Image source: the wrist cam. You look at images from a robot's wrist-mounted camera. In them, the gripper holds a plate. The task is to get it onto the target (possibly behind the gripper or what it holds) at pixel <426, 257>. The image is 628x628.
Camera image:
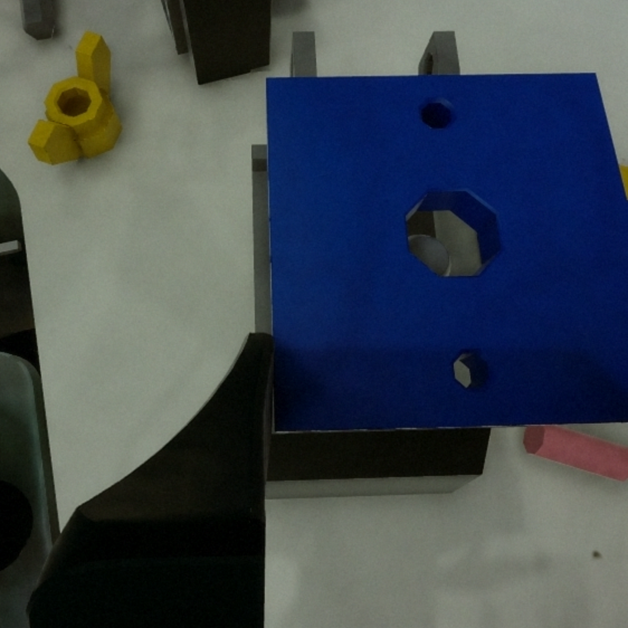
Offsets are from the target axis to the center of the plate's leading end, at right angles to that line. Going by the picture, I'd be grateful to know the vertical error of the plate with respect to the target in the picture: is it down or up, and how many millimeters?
Up, 1 mm
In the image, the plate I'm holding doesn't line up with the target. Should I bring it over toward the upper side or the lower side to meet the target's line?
lower
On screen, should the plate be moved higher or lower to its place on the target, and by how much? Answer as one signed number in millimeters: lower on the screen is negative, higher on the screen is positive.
-1 mm
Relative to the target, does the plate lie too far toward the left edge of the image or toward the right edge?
It lies too far toward the right edge.
